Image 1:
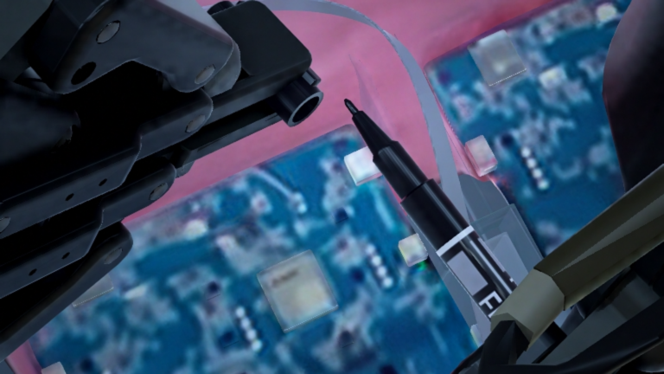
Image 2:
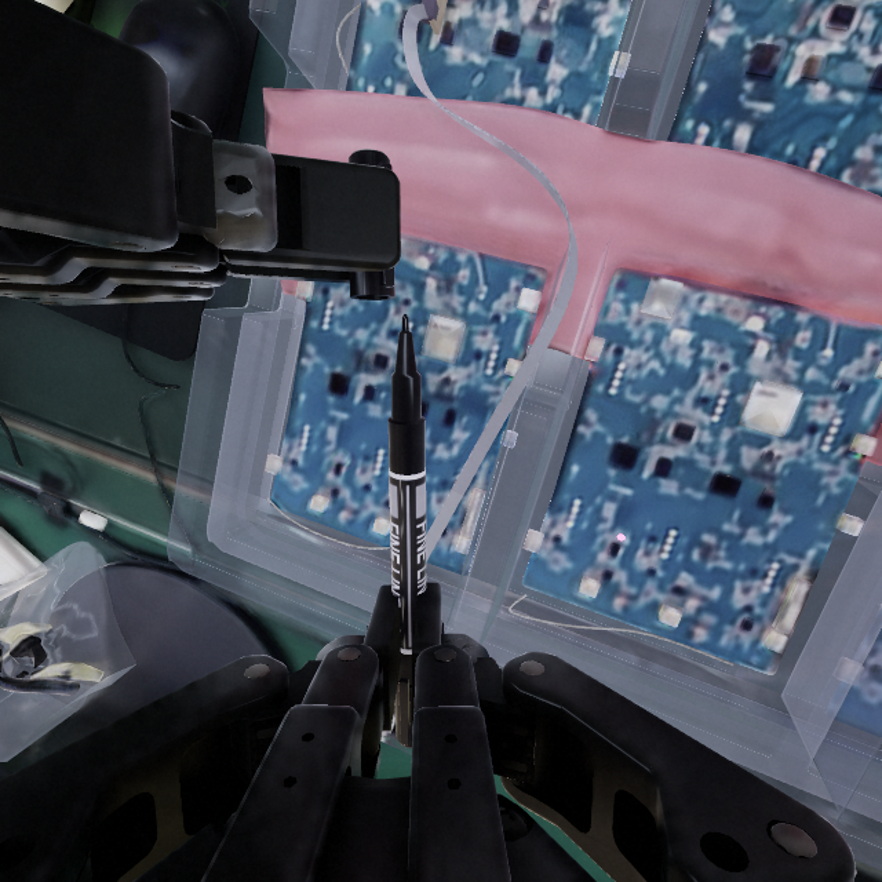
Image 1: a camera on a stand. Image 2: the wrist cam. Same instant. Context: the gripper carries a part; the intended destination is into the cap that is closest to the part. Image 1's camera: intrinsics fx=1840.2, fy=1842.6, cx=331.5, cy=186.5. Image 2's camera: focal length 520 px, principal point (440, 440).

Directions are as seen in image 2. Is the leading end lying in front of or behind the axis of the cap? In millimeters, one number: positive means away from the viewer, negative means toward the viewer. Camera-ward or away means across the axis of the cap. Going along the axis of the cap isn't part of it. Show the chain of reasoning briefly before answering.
Image 2: leading end at (405, 313), cap at (372, 297)
Image 1: leading end at (345, 99), cap at (305, 109)
Let g be the gap along the axis, d the offset away from image 2's camera, and s the offset to the right in image 2
s ≈ 7.8 mm
In image 2 it looks 3.7 mm out along the axis: 0.99 g + 0.13 d = 3.7
In image 1 it looks 8.1 mm across the axis (right is positive): -0.57 d + 0.82 s = 8.1
Solving: g = 4.1 mm, d = -3.0 mm
=> -3.0
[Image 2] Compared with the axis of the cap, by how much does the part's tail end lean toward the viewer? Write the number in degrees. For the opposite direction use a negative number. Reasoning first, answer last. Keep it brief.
If it were straight, the part would be seen about 84° from end-on
It's seen about 96° from end-on
Its tail end leans 96 - 84 = 12° away from the viewer, so its leading end points toward the viewer
=> -12
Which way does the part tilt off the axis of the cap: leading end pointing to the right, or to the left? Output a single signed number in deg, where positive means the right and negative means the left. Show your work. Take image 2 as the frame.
Leading end at (405, 313)
50 mm back along its center line: (407, 502)
If it were straight, that would be at (405, 516)
The difference has a component of 3.8 px to the right
At about 3.81 px/mm, that's 3.8 / 3.81 = 1.0 mm
Its tail end leans asin(1.0 / 50) = 1° that way, so its leading end points to the left
=> -1
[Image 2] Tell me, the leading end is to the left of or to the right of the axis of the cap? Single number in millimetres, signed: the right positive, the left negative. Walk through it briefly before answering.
Leading end at (405, 313), cap at (372, 297)
Gap along the axis ≈ 4.1 mm
Pushed straight in, it lands at (405, 296)
Its miss has a component of 32.3 px to the right
Scale that way ≈ 4.17 px/mm
Offset = 32.3 / 4.17 = 7.7 mm
=> 7.7
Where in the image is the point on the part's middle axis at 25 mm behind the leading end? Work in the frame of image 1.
(412, 186)
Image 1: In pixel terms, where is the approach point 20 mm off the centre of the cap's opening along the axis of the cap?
(363, 171)
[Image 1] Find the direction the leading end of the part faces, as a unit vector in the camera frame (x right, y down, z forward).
[-0.61, -0.79, 0.10]
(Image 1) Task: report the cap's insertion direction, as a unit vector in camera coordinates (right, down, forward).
[-0.66, -0.70, 0.27]
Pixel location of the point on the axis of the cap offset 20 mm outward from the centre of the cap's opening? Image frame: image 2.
(373, 379)
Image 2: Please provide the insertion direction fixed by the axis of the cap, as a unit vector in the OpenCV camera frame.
[0.01, -0.99, -0.14]
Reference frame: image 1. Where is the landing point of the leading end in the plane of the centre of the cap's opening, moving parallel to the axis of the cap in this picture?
(333, 86)
